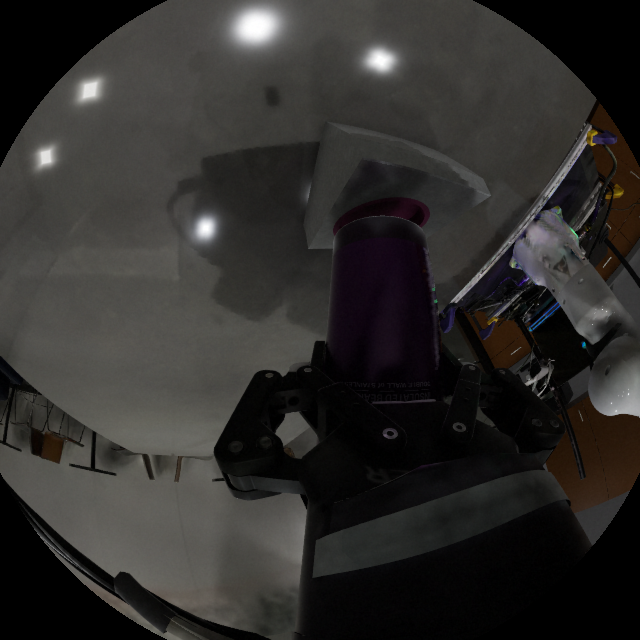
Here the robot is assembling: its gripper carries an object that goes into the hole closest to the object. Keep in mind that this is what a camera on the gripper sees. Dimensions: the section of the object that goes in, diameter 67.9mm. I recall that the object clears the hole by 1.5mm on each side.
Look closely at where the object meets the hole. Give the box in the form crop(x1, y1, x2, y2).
crop(190, 90, 560, 460)
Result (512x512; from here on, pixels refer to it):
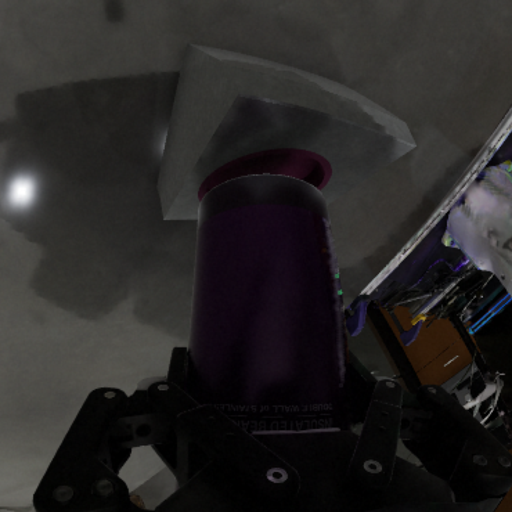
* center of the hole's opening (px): (266, 186)
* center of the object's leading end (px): (262, 208)
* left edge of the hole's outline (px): (207, 201)
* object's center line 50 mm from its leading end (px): (267, 301)
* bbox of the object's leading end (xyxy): [199, 171, 325, 234]
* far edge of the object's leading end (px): (268, 234)
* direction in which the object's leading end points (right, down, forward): [0.04, -0.98, 0.19]
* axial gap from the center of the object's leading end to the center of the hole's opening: 18.9 mm
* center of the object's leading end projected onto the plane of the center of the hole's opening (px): (255, 177)
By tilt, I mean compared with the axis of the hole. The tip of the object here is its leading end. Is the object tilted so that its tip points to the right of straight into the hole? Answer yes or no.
yes
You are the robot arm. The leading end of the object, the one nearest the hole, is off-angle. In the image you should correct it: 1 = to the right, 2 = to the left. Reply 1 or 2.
2
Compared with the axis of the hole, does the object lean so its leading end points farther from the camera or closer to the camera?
farther
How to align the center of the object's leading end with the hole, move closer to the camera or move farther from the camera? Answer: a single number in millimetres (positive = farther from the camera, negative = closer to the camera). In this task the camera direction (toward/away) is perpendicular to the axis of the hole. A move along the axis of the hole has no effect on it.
14.5
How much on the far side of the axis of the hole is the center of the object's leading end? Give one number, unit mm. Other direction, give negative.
-14.5
